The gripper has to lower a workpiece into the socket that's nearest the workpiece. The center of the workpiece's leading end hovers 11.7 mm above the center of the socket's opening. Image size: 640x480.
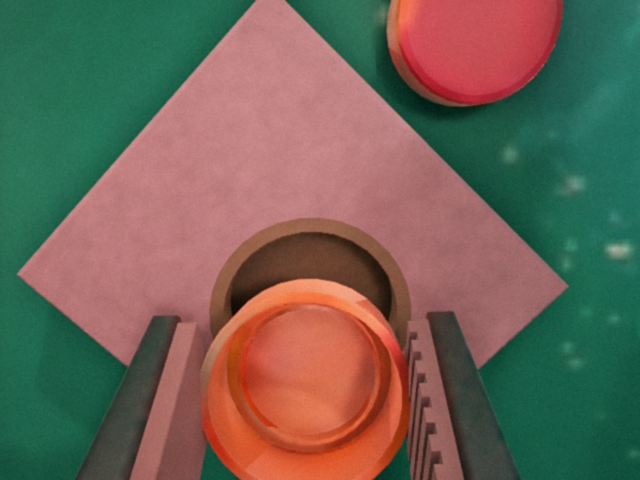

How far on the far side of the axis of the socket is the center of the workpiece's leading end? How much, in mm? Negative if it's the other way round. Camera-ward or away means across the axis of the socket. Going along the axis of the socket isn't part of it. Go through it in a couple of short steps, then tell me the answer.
Leading end at [309, 368], socket at [310, 316]
Gap along the axis ≈ 11.7 mm
Pushed straight in, it lands at [310, 343]
Its miss has a component of 26.6 px to the far side
Scale that way ≈ 4.82 px/mm
Offset = 26.6 / 4.82 = 5.5 mm
Answer: 5.5
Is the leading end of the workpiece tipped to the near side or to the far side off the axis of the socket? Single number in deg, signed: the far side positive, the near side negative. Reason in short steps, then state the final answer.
Leading end at [309, 368]
10 mm back along its center line: [308, 386]
If it were straight, that would be at [307, 395]
The difference has a component of 8.9 px to the near side
At about 5.77 px/mm, that's 8.9 / 5.77 = 1.5 mm
Its back end leans asin(1.5 / 10) = 9° that way, so its leading end points to the far side
Answer: 9
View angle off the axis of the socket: 20 degrees
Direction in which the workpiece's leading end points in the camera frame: [0.00, -0.06, 1.00]
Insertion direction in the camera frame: [0.00, -0.21, 0.98]
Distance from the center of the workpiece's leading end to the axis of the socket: 5.5 mm
